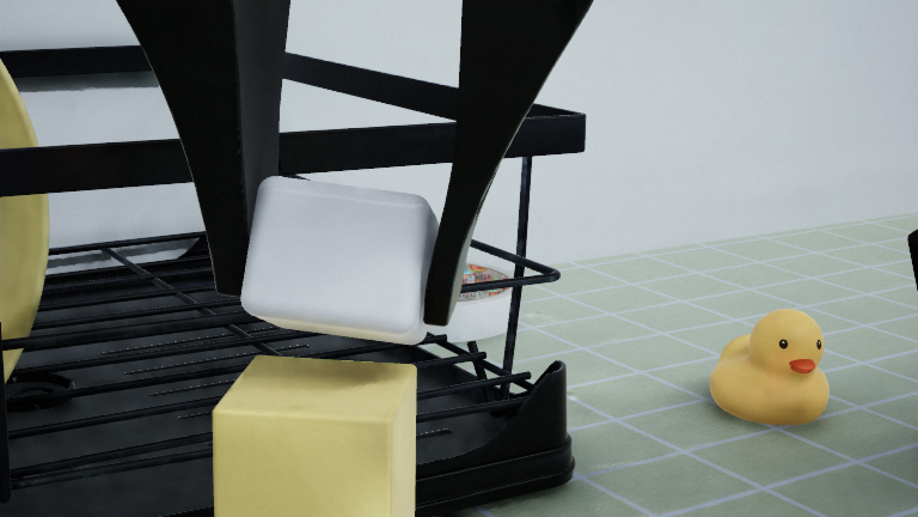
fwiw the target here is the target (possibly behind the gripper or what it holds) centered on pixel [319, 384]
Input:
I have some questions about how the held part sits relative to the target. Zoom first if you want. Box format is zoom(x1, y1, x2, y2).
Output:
zoom(120, 127, 510, 517)
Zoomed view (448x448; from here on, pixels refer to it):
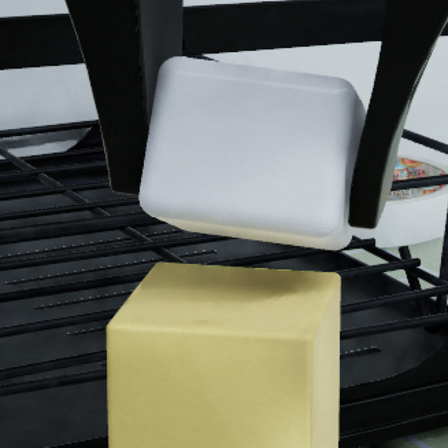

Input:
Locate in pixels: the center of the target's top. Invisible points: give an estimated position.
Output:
(229, 295)

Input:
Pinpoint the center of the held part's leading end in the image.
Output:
(248, 234)

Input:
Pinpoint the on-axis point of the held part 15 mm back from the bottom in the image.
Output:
(261, 148)

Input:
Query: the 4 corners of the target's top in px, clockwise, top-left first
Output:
(155, 260), (341, 269), (313, 335), (103, 323)

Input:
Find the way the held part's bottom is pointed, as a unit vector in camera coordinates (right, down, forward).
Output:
[-0.13, 0.98, -0.12]

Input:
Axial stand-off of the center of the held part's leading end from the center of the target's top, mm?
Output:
9.2 mm

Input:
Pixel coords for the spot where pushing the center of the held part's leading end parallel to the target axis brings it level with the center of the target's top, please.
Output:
(248, 285)

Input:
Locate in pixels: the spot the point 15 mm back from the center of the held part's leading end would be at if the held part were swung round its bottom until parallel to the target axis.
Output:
(248, 149)

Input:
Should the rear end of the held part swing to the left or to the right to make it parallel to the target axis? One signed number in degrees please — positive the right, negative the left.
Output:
-8.4

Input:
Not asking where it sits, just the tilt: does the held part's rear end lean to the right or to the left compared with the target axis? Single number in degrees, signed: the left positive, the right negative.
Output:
-8.4

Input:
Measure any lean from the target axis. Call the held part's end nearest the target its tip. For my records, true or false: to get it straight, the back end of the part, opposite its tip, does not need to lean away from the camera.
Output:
True

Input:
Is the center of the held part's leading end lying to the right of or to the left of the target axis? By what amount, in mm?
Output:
3.3 mm right

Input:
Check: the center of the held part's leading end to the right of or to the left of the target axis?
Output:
Right

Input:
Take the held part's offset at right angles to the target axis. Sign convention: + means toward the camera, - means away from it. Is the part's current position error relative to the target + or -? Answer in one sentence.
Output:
The error is -.

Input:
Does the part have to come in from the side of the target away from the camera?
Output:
Yes
